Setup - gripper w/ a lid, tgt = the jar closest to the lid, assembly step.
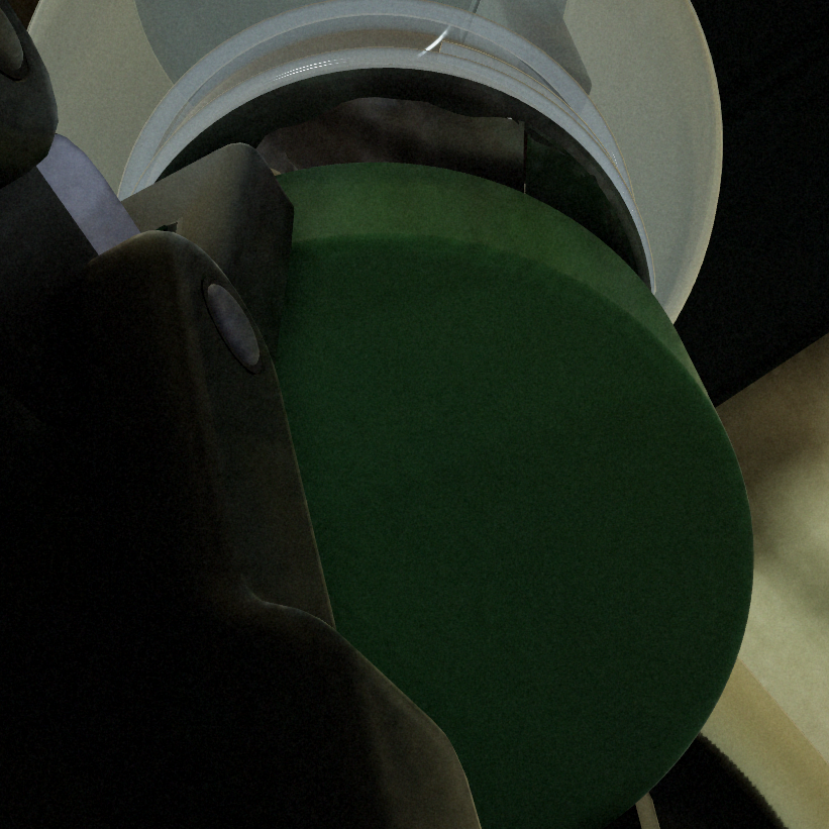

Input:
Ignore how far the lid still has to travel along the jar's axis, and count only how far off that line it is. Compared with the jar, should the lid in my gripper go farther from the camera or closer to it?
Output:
It should go closer to the camera.
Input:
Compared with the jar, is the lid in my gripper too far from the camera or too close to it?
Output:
It's too far from the camera.
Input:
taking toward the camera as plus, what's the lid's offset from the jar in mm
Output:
-12.8 mm
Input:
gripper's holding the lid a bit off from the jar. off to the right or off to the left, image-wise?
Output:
to the left
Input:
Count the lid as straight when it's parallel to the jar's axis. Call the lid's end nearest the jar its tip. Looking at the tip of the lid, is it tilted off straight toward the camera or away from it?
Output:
Away
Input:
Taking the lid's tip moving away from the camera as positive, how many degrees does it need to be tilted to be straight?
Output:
-4.1°
